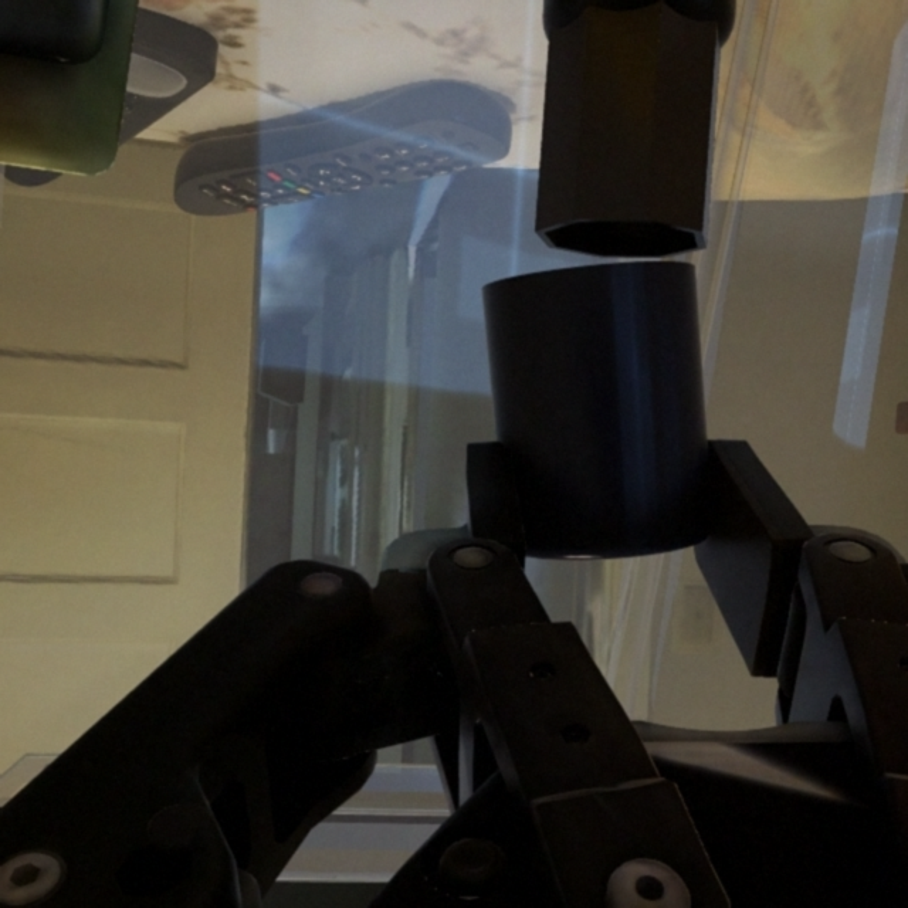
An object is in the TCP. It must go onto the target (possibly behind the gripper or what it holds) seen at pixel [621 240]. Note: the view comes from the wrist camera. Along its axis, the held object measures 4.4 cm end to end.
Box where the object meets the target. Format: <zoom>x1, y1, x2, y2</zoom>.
<zoom>410, 190, 900, 680</zoom>
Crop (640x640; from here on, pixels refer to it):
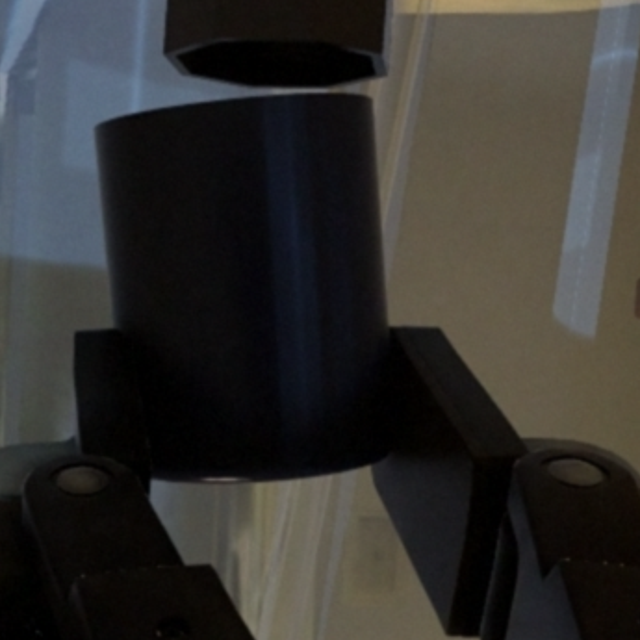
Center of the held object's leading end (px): (231, 114)
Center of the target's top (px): (276, 65)
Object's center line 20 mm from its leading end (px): (244, 274)
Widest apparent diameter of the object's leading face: 281 px
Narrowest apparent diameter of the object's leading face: 30 px
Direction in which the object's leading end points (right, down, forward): [-0.09, -0.99, -0.05]
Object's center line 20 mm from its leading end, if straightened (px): (220, 274)
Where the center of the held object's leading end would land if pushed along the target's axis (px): (235, 58)
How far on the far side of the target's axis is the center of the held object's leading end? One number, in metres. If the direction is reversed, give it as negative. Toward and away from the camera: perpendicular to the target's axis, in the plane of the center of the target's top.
-0.0029
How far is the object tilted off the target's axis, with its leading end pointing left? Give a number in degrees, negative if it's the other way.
8.6
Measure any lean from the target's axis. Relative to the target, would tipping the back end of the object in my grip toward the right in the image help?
No
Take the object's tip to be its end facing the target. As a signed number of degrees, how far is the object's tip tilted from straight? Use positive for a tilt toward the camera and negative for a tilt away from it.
+5.1°
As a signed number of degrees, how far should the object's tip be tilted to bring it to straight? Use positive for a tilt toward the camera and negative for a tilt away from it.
-5.1°
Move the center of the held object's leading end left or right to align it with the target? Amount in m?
0.0052 m right
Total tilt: 10.0°
